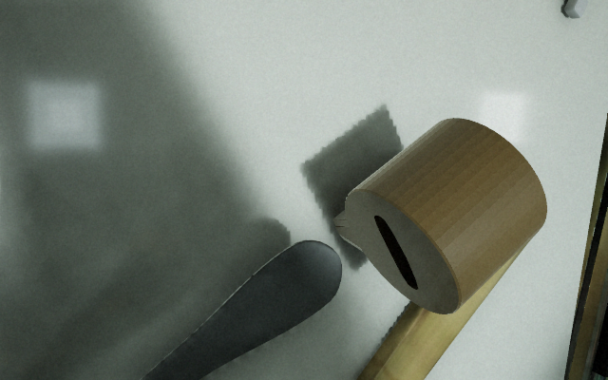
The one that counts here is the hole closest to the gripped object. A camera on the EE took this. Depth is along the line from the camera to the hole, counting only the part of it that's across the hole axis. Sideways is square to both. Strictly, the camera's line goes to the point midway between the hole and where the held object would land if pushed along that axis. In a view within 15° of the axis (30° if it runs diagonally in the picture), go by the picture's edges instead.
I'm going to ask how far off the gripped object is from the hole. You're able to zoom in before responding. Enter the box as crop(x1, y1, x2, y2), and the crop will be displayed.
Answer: crop(110, 50, 440, 380)
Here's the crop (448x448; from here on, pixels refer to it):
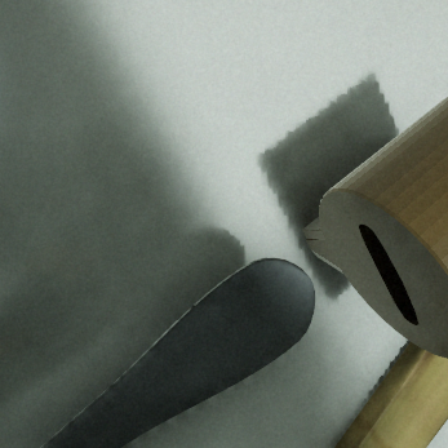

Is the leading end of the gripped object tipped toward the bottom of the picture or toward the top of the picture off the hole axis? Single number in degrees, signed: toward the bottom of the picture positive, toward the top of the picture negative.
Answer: 4

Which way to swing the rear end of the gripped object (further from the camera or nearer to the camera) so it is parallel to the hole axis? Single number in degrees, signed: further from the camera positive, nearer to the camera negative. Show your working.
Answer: If it were straight, the gripped object would be seen about 72° from end-on
It's seen about 78° from end-on
Its rear end leans 78 - 72 = 6° further from the camera, so its leading end points nearer to the camera
Answer: -6

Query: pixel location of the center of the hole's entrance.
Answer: [390, 276]

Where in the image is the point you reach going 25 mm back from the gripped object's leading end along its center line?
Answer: [211, 349]

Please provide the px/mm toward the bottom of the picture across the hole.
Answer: 4.8

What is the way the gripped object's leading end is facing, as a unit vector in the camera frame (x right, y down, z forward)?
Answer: [0.81, -0.55, 0.22]

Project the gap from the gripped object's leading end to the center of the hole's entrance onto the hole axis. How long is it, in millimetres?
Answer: 13.6 mm

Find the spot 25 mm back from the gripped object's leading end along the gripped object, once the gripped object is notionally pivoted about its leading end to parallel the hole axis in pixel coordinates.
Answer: [217, 355]

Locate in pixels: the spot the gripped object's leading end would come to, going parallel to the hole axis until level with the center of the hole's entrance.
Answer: [355, 240]

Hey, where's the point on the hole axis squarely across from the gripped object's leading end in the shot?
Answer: [344, 316]
